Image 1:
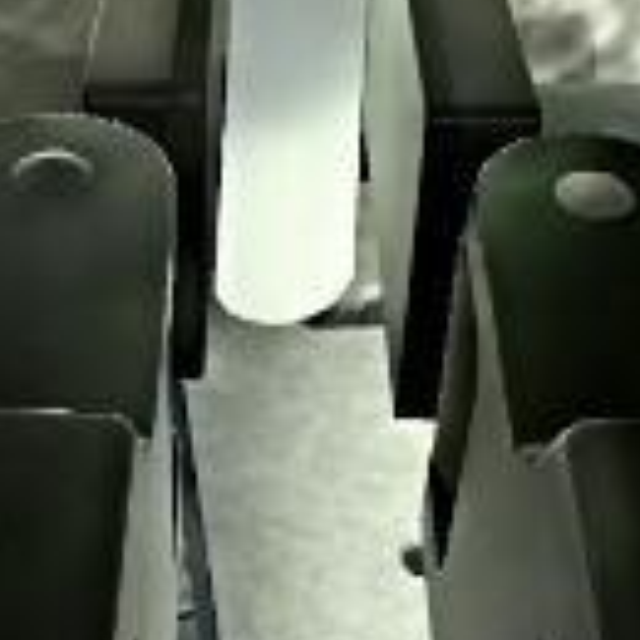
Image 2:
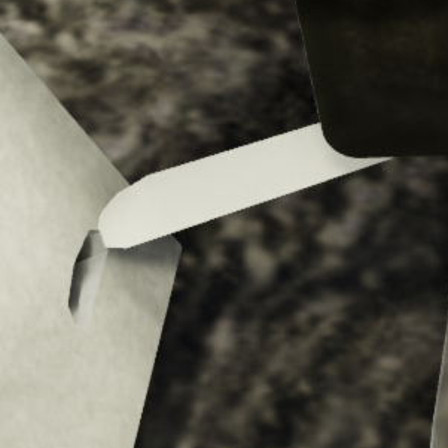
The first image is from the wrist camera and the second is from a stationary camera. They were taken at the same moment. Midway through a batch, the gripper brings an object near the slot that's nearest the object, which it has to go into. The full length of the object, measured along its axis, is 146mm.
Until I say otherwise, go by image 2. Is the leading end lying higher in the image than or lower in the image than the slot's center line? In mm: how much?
5 mm higher
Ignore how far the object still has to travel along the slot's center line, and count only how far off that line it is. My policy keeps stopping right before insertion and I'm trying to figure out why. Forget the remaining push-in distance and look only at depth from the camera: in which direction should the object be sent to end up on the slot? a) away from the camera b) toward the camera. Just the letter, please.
b
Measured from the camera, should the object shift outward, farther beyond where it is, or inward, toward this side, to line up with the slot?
Inward
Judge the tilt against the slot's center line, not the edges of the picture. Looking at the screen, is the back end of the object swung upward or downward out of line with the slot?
downward
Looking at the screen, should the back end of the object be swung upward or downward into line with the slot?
upward
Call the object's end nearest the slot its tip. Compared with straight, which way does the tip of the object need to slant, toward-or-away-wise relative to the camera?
Away from the camera
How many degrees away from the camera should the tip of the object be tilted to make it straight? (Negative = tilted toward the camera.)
2°
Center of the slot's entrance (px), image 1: [373, 306]
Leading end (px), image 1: [284, 317]
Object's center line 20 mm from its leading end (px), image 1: [285, 194]
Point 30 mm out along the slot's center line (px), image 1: [396, 129]
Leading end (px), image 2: [102, 222]
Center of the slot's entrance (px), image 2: [86, 274]
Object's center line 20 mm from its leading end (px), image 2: [241, 175]
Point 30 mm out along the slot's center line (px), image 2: [293, 193]
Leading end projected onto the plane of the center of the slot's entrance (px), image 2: [99, 223]
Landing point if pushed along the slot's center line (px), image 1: [284, 319]
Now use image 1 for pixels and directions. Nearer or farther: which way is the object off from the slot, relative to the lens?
Nearer
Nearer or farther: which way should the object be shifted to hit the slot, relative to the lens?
Farther
